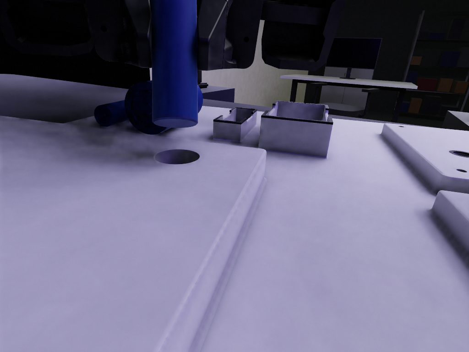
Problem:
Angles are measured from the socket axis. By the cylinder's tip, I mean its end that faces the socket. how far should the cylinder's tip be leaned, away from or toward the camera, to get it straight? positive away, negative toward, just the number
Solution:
+24.9°
